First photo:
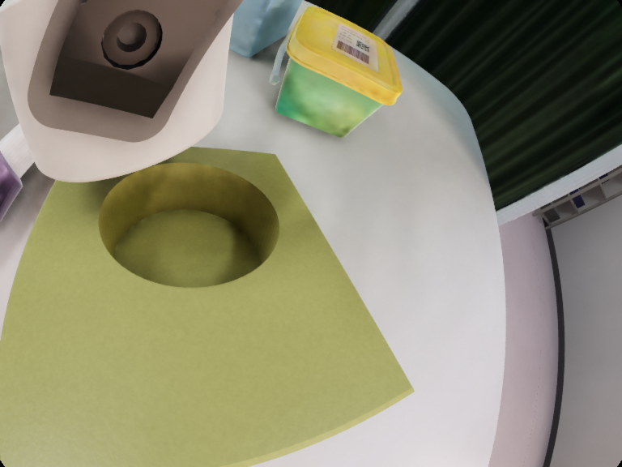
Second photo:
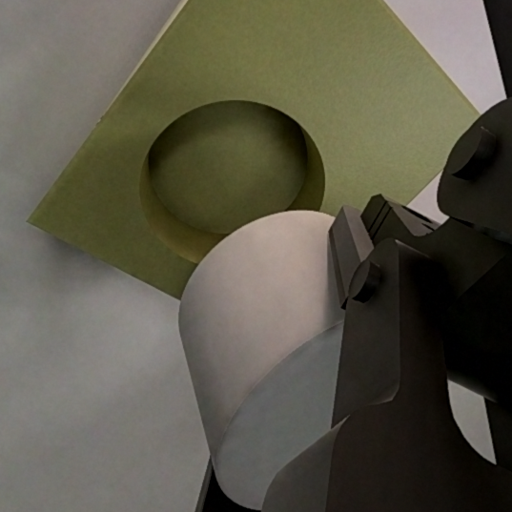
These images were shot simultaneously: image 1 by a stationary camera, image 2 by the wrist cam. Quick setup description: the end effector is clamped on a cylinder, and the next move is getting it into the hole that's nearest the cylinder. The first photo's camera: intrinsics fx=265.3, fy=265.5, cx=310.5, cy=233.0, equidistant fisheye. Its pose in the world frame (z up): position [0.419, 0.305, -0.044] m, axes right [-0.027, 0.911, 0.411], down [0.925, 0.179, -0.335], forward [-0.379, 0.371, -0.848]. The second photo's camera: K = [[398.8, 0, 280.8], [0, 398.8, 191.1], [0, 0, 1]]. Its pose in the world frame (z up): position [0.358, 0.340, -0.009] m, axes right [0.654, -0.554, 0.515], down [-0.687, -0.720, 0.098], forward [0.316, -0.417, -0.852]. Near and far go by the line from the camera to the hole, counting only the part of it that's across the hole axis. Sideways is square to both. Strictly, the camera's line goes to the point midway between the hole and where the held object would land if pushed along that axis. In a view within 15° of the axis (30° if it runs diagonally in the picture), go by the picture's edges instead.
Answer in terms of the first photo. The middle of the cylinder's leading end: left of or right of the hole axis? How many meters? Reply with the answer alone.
Left, 0.0200 m
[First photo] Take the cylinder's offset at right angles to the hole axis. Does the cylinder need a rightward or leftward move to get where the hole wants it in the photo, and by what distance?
Rightward, 20.0 mm
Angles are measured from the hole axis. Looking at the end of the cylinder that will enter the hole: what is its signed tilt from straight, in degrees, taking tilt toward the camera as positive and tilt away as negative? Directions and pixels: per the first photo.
-7°
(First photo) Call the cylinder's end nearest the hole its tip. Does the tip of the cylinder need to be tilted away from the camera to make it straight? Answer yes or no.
no
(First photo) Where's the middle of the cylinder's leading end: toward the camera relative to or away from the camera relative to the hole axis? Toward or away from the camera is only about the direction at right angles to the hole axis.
Away
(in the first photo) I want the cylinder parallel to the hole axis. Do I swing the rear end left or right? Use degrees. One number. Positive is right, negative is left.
10
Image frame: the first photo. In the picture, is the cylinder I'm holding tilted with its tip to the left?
No
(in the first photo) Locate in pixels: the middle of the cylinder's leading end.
[125, 117]
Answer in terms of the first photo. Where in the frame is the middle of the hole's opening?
[190, 209]
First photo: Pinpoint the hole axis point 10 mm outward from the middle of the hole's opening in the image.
[193, 180]
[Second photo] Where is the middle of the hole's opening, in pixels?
[236, 192]
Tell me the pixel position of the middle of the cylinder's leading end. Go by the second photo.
[278, 296]
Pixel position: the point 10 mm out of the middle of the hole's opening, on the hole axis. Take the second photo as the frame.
[239, 207]
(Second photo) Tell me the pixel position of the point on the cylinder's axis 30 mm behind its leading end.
[333, 387]
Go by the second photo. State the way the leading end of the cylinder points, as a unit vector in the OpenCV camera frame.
[-0.39, -0.42, 0.82]
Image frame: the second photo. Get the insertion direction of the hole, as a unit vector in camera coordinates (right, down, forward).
[-0.19, -0.42, 0.89]
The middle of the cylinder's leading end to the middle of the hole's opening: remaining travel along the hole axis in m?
0.0230 m
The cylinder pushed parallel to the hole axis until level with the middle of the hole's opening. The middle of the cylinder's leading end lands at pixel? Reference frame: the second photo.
[265, 250]
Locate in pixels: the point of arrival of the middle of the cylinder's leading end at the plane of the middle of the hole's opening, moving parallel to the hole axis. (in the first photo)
[126, 188]
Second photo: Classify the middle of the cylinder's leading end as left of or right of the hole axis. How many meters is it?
Right, 0.0046 m
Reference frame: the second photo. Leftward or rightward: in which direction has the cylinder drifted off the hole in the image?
Rightward
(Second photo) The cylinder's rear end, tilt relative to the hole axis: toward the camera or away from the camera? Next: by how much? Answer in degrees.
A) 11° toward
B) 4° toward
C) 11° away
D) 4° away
D
